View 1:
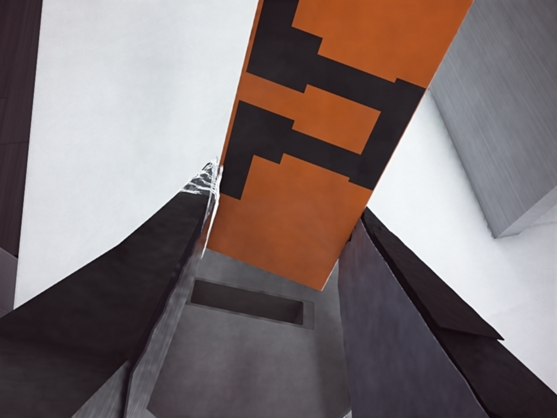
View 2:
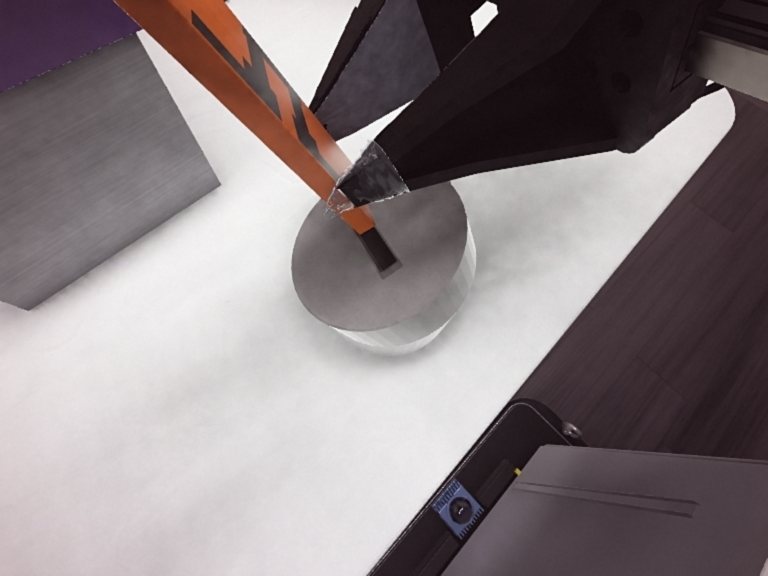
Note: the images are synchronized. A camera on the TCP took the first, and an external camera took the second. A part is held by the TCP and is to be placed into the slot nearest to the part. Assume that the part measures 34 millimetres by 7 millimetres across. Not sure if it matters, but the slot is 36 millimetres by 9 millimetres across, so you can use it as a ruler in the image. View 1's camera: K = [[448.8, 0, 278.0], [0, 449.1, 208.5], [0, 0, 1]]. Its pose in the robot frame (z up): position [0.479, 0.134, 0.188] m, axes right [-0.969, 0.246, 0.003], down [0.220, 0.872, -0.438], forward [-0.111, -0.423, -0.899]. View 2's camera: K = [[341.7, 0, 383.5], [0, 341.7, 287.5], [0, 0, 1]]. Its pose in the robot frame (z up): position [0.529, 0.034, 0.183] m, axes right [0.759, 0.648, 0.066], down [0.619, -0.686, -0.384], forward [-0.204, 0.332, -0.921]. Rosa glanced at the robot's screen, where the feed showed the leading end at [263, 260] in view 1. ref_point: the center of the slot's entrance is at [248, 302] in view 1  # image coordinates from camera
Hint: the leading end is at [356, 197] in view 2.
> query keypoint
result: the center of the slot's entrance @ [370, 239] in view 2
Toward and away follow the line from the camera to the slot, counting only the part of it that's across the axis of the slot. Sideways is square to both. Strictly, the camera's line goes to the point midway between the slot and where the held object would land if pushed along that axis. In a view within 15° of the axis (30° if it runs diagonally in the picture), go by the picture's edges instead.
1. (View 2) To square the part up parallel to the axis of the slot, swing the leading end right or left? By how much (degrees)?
5 degrees left
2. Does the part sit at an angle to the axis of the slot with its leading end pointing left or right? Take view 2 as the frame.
right
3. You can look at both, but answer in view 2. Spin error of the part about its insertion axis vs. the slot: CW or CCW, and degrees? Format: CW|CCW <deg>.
CW 11
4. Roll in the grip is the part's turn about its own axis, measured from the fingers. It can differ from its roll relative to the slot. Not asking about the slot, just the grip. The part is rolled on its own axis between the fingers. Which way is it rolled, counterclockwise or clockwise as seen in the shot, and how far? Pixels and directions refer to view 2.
Clockwise, 14°
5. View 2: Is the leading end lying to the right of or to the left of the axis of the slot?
right
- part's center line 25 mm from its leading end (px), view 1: [290, 187]
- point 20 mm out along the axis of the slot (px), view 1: [263, 263]
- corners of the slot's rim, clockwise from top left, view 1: [195, 279], [303, 301], [302, 325], [189, 302]
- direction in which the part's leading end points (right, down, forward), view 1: [-0.27, 0.75, 0.61]
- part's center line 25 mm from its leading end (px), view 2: [317, 154]
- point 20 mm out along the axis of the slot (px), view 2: [351, 214]
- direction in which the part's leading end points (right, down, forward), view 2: [0.43, 0.34, 0.84]
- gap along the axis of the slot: 28 mm
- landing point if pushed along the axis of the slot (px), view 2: [382, 234]
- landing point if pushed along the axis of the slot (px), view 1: [242, 316]
